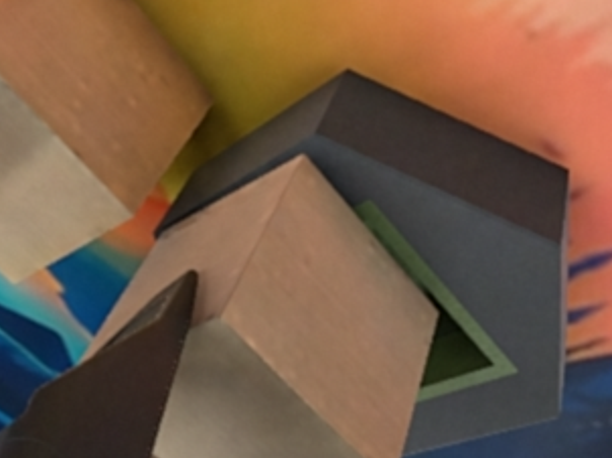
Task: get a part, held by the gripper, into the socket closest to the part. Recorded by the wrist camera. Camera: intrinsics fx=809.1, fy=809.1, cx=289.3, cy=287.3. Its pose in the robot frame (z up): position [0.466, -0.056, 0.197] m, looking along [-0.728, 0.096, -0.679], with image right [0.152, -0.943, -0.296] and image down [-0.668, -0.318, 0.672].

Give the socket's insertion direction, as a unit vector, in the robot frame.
[0.00, 0.00, -1.00]
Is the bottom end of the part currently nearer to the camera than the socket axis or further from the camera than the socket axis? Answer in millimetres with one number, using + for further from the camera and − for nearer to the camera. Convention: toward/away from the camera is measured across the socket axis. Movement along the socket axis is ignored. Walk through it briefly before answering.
Leading end at (297, 270), socket at (356, 327)
Gap along the axis ≈ 2.3 mm
Pushed straight in, it lands at (299, 265)
Its miss has a component of 36.9 px nearer to the camera
Scale that way ≈ 2.33 px/mm
Offset = 36.9 / 2.33 = 15.8 mm
=> -15.8
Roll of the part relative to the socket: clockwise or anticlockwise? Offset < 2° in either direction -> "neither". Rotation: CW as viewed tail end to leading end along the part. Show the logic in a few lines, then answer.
Across its leading end, its midline runs from (227, 195) to (360, 338)
Matched to the socket, that would run from (225, 196) to (362, 338)
So it's rolled about 1° clockwise
=> neither
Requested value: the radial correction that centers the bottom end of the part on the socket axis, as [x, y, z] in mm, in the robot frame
[-17.2, -20.9, 0.0]
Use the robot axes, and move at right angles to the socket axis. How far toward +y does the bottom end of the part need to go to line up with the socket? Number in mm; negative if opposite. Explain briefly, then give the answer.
Move to the right ≈ 21.9 mm, along [-0.06, -1.00, 0.00]
Move further from the camera ≈ 15.8 mm, along [-1.00, 0.06, 0.00]
y: 21.9 × -1.0 + 15.8 × 0.06 = -21.0 mm
=> -21.0
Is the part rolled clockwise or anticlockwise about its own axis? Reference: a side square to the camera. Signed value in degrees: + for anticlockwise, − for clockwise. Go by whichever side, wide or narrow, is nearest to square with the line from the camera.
-32
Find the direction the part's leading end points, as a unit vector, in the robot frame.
[0.02, -0.01, -1.00]
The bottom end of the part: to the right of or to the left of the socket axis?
Left
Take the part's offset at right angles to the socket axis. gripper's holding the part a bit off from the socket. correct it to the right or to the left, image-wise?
to the right
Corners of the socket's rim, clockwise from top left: (224, 290), (367, 219), (495, 365), (346, 411)
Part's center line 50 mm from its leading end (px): (236, 407)
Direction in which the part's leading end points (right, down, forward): [0.31, -0.68, 0.67]
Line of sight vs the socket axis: 48°
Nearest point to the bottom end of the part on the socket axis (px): (354, 332)
